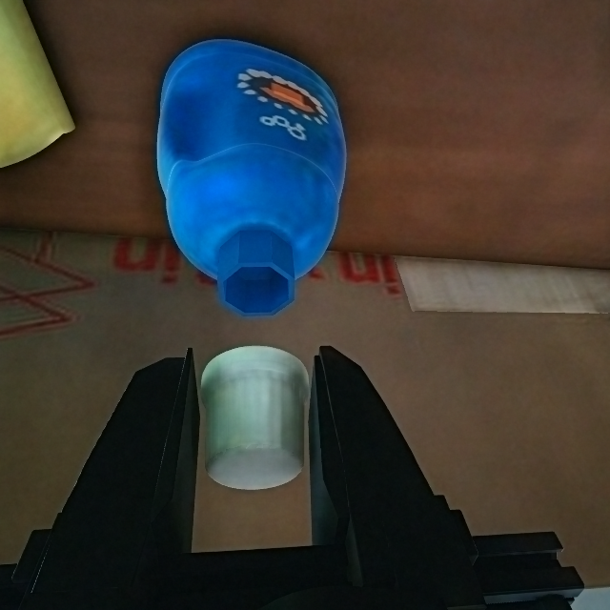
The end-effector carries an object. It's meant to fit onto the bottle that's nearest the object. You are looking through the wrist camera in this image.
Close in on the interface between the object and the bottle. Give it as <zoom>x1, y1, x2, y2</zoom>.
<zoom>110, 200, 420, 510</zoom>
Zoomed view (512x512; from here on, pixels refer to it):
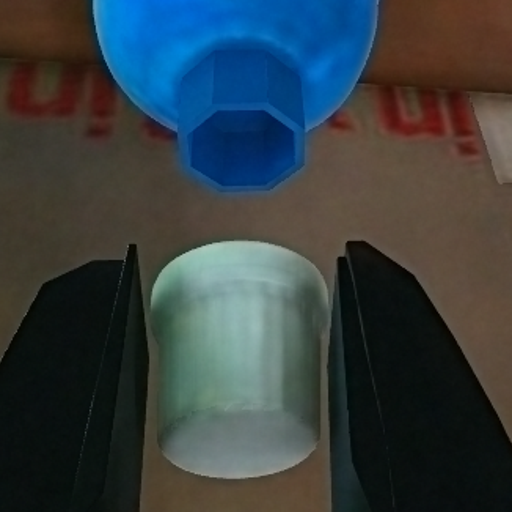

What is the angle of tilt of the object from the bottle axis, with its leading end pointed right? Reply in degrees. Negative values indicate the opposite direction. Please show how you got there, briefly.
Leading end at [240, 293]
20 mm back along its center line: [240, 419]
If it were straight, that would be at [241, 422]
The difference has a component of 0.8 px left
At about 7.71 px/mm, that's 0.8 / 7.71 = 0.1 mm
Its back end leans asin(0.1 / 20) = 0° that way
Answer: 0

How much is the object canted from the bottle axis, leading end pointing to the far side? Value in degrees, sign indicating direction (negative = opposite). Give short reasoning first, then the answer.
Leading end at [240, 293]
20 mm back along its center line: [240, 419]
If it were straight, that would be at [241, 422]
The difference has a component of 3.1 px to the near side
At about 3.32 px/mm, that's 3.1 / 3.32 = 0.9 mm
Its back end leans asin(0.9 / 20) = 3° that way, so its leading end points to the far side
Answer: +3

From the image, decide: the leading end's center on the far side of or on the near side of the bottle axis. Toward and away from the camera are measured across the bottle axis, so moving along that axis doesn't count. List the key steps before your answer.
Leading end at [240, 293], bottle at [242, 149]
Gap along the axis ≈ 17.8 mm
Pushed straight on, it lands at [240, 202]
Its miss has a component of 52.8 px to the far side
Scale that way ≈ 4.24 px/mm
Offset = 52.8 / 4.24 = 12.5 mm
Answer: far side
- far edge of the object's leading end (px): [241, 341]
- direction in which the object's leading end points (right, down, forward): [-0.08, -0.70, 0.71]
